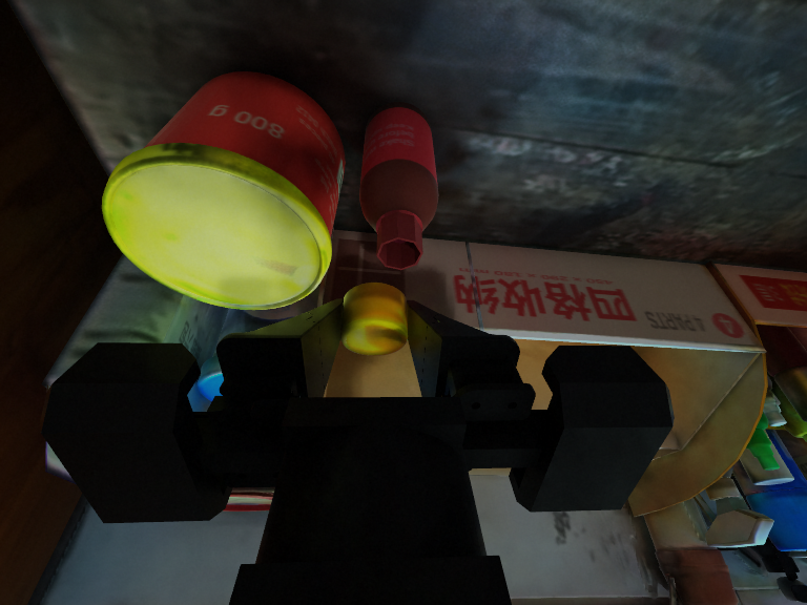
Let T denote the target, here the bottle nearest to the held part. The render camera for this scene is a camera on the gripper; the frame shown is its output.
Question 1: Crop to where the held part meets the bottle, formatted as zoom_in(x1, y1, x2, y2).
zoom_in(320, 180, 520, 380)
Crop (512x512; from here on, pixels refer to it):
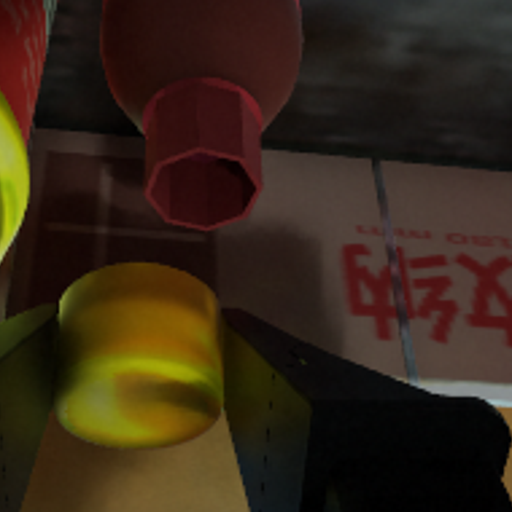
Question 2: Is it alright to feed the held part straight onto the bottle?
Not yet. Shift the held part 13.7 mm right and 3.1 mm away from the camera. Then push it straight on.
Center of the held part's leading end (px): (140, 307)
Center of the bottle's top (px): (203, 191)
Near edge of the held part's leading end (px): (139, 257)
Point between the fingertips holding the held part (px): (147, 321)
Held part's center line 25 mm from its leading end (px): (137, 407)
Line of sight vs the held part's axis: 53 degrees
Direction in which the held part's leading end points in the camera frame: [-0.02, -0.80, 0.60]
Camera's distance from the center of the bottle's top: 22.5 cm
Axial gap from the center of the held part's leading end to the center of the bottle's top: 37.8 mm
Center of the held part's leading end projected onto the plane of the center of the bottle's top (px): (145, 181)
